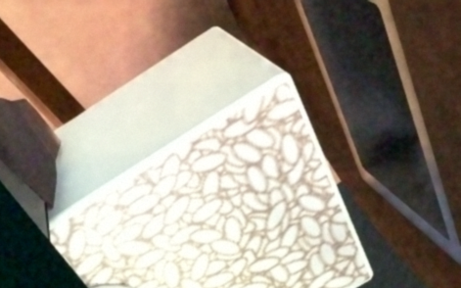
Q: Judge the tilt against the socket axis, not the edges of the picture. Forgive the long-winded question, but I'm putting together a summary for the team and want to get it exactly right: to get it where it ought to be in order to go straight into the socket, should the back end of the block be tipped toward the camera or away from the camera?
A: Away
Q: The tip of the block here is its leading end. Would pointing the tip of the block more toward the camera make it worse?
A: No
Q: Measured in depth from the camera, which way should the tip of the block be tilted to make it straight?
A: Toward the camera
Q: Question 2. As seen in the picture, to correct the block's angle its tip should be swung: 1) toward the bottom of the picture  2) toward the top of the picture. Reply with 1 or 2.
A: 1
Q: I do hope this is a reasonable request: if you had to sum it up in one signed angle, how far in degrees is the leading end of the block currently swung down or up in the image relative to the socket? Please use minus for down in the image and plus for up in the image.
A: +2°
